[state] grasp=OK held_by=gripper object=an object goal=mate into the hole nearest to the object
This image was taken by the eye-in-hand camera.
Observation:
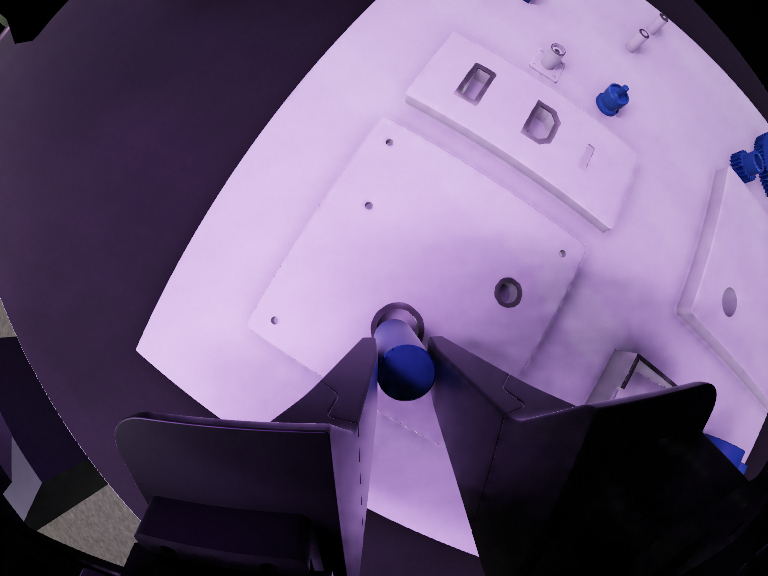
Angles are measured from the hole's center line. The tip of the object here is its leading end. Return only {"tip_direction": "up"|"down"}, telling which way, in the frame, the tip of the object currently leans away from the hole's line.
{"tip_direction": "up"}
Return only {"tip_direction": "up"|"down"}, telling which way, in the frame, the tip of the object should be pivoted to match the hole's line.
{"tip_direction": "down"}
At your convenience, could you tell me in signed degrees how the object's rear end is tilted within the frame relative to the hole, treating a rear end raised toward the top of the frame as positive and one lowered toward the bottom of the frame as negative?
-5°
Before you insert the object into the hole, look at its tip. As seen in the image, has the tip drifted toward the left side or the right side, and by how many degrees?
The left side, 2 degrees
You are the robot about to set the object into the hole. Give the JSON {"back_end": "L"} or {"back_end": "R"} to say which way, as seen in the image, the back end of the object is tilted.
{"back_end": "R"}
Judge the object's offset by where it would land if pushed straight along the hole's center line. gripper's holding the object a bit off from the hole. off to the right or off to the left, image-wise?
to the left
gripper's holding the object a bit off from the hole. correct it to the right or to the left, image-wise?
to the right
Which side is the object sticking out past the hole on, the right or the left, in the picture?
left
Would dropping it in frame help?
No
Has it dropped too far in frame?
Yes
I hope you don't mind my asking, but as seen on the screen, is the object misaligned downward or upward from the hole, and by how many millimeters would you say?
Downward, 3.3 mm
